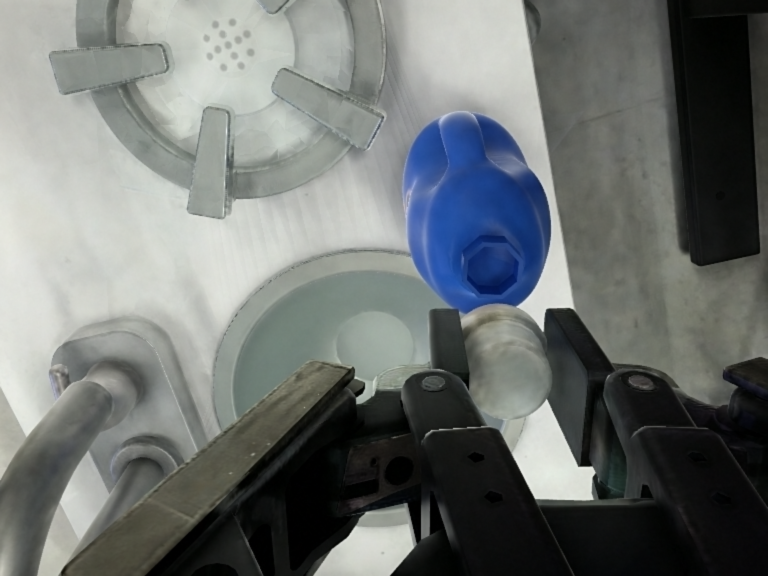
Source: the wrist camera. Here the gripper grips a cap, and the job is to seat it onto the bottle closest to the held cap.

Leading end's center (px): [495, 348]
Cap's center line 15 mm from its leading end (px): [504, 368]
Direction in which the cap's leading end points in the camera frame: [0.02, -0.23, 0.97]

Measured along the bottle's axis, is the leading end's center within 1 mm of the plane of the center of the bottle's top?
No
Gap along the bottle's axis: 40 mm
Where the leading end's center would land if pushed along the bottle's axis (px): [479, 292]
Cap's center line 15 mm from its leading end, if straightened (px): [503, 376]

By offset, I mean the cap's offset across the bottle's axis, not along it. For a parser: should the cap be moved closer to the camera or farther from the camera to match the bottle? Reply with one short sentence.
It should be moved closer to the camera.

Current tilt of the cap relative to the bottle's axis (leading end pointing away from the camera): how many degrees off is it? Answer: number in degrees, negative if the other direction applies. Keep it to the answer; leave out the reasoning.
+7.0

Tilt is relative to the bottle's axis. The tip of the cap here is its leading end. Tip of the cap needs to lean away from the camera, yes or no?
No
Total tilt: 7.6°
